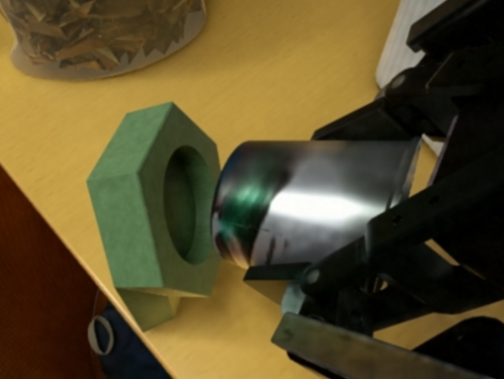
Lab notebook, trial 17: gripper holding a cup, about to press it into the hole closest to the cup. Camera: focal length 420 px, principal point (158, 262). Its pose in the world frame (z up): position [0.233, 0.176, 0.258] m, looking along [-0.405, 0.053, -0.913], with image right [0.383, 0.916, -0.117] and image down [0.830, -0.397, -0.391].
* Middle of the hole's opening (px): (193, 205)
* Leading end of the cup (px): (236, 201)
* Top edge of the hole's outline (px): (187, 145)
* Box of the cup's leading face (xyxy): [208, 140, 259, 258]
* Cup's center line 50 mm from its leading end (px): (354, 224)
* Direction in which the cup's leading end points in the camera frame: [-0.83, -0.25, 0.50]
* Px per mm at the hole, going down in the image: 2.1
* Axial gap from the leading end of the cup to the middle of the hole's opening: 21.3 mm
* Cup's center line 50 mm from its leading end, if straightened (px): (359, 188)
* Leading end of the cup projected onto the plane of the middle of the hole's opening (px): (193, 206)
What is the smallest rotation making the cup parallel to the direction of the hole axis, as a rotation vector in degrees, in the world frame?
[3, -9, 13]
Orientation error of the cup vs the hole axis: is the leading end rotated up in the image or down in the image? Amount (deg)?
Up, 16°
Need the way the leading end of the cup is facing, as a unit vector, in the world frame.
[-0.73, -0.63, -0.26]
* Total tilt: 16°
